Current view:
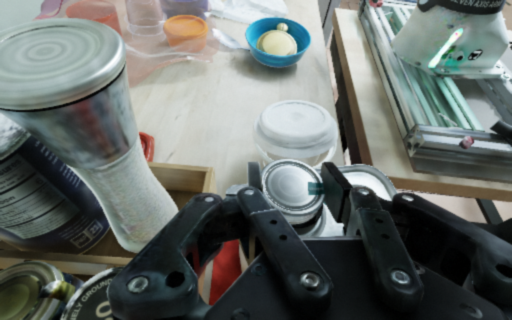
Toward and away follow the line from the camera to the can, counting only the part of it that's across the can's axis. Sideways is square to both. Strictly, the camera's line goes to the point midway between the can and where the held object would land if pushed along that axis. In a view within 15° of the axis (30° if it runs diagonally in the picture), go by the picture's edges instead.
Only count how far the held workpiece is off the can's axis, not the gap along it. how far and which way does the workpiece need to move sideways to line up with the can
5.5 mm right
